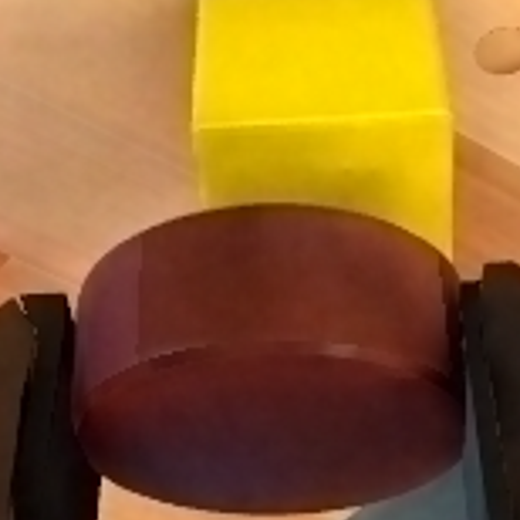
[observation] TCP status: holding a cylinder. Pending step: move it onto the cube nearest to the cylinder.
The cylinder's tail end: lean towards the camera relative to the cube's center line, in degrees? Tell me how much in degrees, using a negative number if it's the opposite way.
-12
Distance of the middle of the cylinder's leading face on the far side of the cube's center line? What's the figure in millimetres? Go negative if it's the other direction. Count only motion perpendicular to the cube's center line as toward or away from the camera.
-2.1
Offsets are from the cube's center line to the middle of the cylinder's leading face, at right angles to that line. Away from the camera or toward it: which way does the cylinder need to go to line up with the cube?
away
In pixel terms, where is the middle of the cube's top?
(327, 213)
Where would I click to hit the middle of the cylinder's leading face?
(270, 300)
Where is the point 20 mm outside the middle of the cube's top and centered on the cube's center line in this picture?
(335, 348)
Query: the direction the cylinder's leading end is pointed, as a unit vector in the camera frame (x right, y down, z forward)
[0.00, -0.78, 0.63]
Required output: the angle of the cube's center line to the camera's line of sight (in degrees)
46°
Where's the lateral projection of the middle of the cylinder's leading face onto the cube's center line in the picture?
(333, 311)
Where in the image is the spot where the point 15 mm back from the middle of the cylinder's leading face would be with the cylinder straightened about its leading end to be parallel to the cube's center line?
(272, 415)
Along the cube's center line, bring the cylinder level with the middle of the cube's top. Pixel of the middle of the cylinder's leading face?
(269, 203)
